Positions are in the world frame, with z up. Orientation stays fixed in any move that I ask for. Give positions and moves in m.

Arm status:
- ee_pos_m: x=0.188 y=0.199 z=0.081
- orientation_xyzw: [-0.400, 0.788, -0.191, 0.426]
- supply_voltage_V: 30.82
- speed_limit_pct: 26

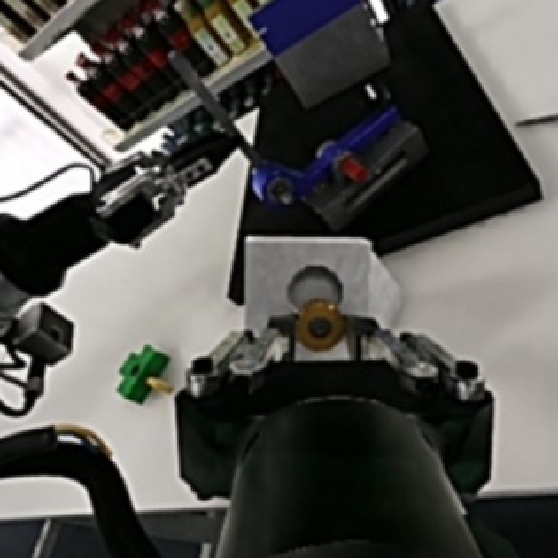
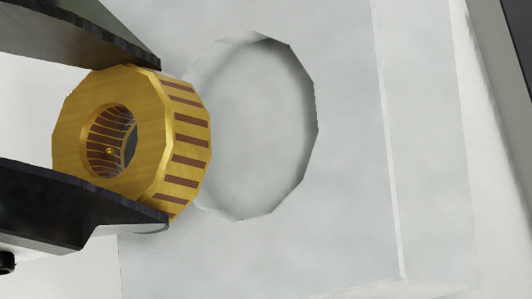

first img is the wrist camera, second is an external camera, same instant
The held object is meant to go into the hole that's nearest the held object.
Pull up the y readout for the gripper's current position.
0.199 m
